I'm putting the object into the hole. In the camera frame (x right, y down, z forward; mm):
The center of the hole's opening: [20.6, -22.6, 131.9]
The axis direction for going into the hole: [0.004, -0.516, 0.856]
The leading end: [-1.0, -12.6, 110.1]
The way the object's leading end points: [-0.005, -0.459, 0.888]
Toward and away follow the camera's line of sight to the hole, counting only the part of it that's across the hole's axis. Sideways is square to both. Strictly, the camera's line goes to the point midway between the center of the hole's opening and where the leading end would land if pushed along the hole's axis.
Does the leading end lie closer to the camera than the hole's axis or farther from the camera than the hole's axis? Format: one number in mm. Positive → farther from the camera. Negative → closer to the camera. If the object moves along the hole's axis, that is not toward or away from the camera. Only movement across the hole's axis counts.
-6.8
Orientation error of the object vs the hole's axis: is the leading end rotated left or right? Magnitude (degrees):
Left, 1°
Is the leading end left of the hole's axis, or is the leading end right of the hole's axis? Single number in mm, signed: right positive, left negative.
-20.5
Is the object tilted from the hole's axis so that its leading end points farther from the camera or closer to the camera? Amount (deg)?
Farther, 4°
